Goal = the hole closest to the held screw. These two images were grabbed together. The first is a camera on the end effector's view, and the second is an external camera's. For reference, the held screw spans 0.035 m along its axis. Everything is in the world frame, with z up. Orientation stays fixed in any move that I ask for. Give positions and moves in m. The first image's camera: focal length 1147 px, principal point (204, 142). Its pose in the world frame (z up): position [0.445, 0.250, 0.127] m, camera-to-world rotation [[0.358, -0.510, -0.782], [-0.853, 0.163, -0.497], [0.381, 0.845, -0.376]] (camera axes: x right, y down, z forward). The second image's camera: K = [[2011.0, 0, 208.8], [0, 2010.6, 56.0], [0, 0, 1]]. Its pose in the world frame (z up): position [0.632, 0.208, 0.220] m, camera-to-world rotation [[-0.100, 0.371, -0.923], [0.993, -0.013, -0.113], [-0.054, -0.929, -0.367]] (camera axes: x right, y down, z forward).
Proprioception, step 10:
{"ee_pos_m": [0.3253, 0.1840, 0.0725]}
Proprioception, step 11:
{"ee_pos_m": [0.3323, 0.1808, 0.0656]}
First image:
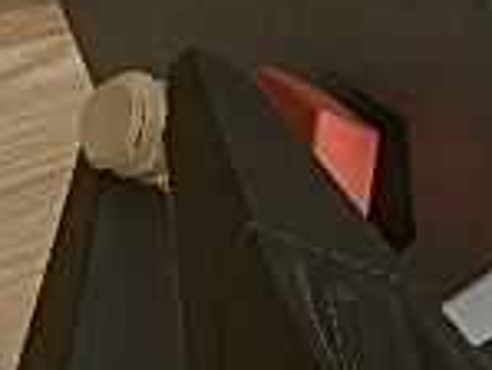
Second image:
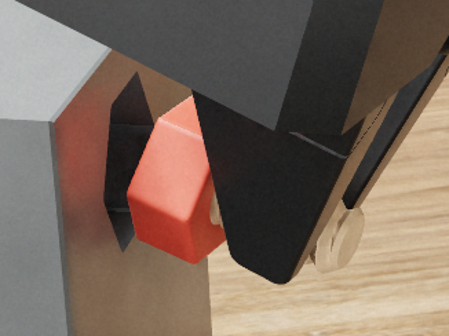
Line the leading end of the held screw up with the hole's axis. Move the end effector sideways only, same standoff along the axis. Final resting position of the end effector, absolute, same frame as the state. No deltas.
[0.3323, 0.1808, 0.0657]

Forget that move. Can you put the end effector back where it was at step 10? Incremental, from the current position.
[-0.0070, 0.0032, 0.0069]
